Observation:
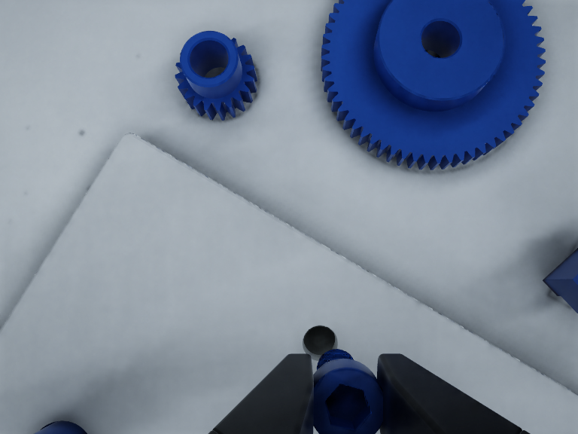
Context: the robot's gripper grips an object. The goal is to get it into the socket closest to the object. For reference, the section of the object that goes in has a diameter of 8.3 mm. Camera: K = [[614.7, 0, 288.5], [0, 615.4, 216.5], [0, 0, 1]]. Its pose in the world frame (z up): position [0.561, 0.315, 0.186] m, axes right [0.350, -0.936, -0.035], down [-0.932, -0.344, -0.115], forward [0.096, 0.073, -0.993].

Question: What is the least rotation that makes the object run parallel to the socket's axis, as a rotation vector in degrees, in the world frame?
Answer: [-3, 5, 0]
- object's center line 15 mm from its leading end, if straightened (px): [339, 378]
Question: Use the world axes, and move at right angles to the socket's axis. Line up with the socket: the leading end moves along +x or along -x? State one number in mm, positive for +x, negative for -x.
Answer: 1
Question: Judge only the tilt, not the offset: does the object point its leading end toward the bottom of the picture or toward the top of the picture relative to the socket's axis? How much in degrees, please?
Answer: 5° up
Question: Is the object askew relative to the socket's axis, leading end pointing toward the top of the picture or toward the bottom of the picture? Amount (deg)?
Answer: 5° up
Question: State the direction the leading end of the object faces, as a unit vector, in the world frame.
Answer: [0.08, 0.06, -1.00]
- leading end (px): [336, 367]
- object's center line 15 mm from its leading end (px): [341, 385]
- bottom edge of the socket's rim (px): [320, 360]
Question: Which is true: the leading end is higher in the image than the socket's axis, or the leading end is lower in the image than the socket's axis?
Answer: lower
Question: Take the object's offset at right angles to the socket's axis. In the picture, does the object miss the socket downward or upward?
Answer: It misses downward in the picture.
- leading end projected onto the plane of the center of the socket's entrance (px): [331, 352]
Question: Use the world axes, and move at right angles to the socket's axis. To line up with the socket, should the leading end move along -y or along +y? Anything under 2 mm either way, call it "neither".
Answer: +y
